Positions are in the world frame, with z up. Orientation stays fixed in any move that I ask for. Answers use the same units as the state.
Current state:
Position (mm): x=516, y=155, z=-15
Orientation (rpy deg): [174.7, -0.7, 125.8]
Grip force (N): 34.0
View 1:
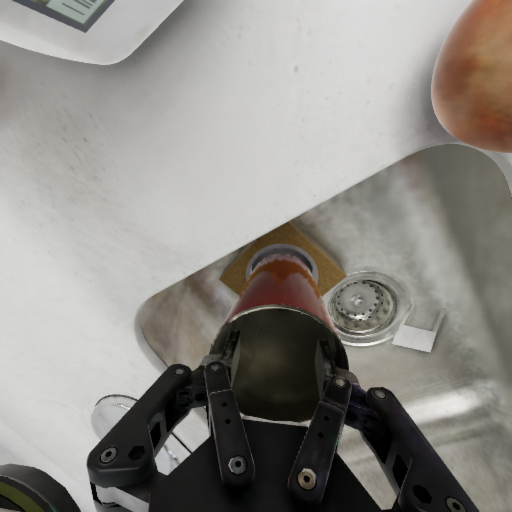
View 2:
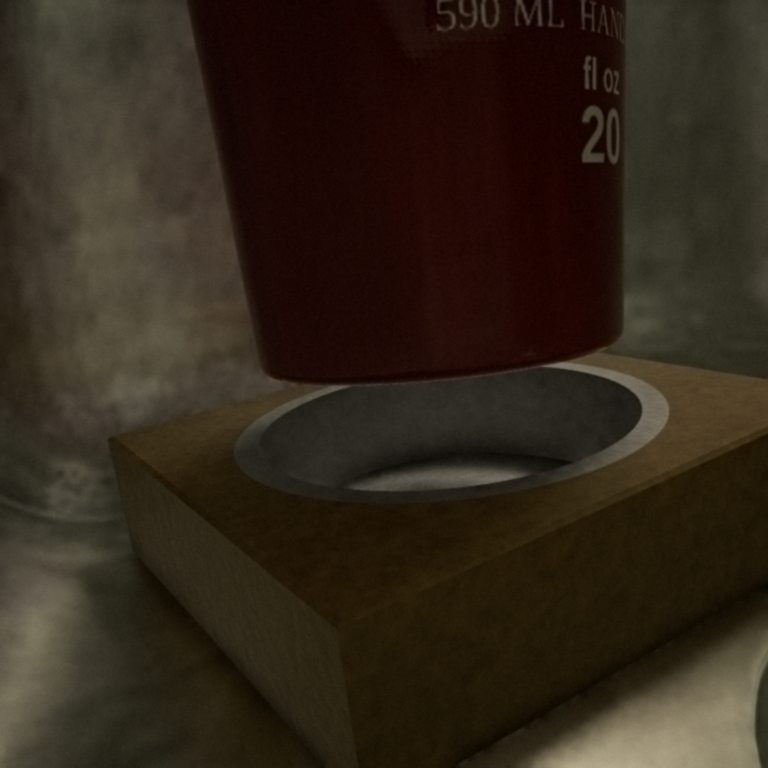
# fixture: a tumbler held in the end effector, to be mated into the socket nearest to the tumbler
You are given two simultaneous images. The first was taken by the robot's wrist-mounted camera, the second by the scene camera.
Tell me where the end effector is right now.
x=516, y=155, z=-15
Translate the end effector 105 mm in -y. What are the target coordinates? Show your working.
Now at x=516, y=155, z=-15
Move by x=0, y=-105, z=0
x: 516 + 0 = 516
y: 155 - 105 = 50
z: -15 + 0 = -15
So: x=516, y=50, z=-15
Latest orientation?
[174.7, -0.7, 125.8]
